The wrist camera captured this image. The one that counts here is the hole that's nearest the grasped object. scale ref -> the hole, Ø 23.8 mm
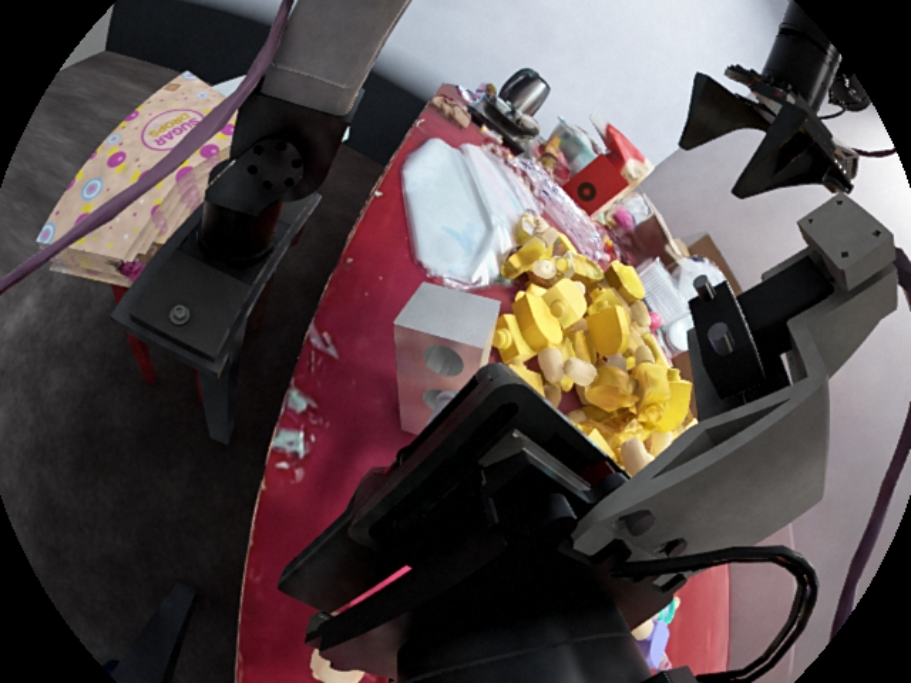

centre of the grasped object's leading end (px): (455, 402)
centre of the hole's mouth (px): (439, 401)
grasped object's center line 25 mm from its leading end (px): (441, 434)
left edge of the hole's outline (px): (422, 394)
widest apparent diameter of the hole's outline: 37 px
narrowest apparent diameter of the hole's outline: 21 px
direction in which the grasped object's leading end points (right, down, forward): [0.31, -0.63, 0.71]
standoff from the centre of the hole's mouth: 1 mm
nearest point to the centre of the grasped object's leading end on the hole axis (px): (439, 403)
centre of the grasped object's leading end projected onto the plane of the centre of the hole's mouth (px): (455, 401)
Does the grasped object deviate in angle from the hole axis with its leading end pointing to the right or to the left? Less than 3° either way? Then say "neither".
neither
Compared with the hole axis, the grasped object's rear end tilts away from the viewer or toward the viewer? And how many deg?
0°
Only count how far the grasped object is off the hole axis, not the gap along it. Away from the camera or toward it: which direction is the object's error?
Toward the camera.
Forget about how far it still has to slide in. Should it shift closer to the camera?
No
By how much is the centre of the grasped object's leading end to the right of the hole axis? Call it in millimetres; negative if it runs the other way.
9
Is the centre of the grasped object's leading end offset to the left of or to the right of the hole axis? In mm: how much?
9 mm right
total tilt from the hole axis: 1°
